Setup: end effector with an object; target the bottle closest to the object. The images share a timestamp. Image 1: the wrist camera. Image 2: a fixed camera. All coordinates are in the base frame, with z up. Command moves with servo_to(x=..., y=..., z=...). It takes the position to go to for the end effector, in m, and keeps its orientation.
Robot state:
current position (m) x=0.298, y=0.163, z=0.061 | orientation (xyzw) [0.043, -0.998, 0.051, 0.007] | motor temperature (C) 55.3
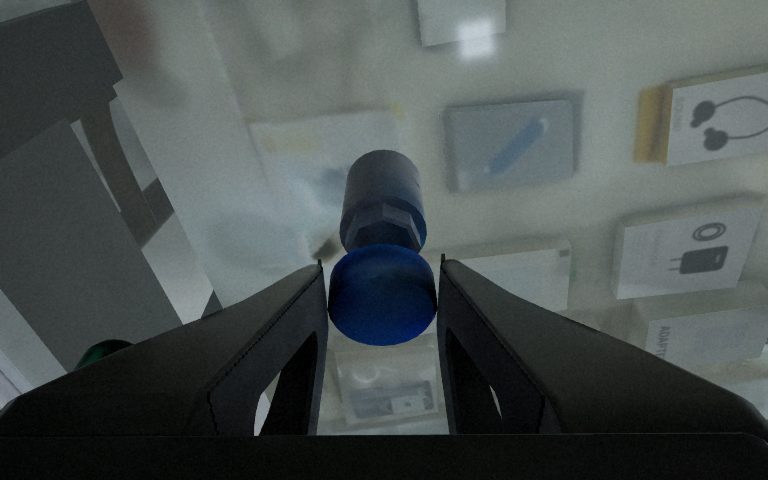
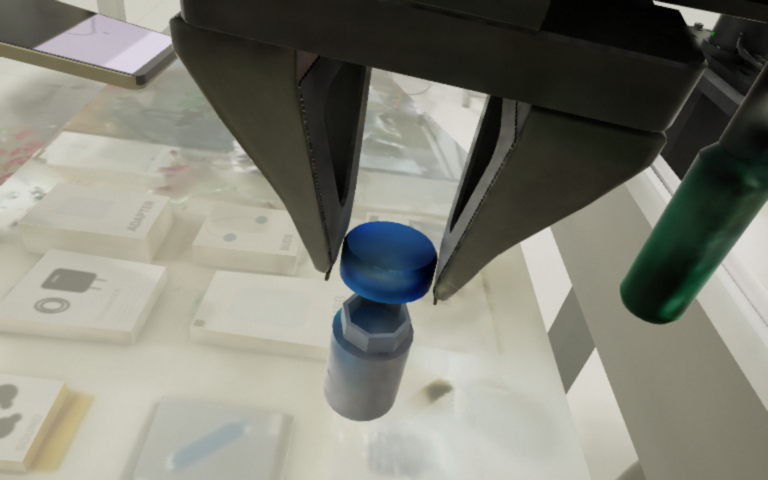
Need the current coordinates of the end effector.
x=0.298, y=0.163, z=0.061
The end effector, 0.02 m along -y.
servo_to(x=0.298, y=0.143, z=0.061)
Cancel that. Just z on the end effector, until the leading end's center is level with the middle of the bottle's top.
servo_to(x=0.298, y=0.163, z=0.046)
